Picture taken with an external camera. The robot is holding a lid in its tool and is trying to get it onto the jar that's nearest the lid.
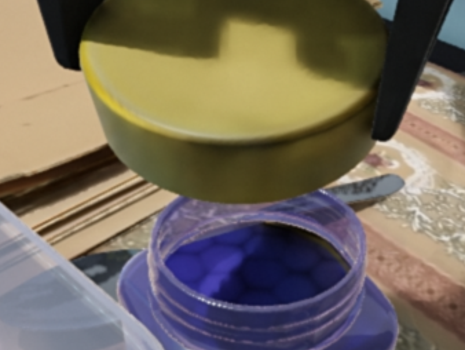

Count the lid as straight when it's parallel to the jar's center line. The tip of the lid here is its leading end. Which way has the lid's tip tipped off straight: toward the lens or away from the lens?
Away from the lens, by 14°.
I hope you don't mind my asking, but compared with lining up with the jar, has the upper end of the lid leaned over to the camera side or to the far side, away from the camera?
Camera side
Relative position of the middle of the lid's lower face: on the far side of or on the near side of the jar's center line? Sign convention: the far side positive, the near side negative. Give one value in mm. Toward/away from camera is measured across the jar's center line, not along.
-0.3
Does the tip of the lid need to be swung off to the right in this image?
No.
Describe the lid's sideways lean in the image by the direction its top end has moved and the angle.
Left, 4°
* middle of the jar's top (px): [263, 232]
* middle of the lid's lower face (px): [249, 98]
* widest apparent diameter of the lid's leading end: 284 px
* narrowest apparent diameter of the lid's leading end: 186 px
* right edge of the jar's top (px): [366, 234]
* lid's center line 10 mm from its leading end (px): [246, 58]
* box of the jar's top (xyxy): [150, 173, 365, 311]
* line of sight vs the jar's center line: 50°
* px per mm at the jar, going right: 4.1
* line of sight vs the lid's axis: 49°
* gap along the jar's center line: 36.5 mm
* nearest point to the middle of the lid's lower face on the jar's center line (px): [269, 98]
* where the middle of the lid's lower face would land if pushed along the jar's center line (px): [245, 232]
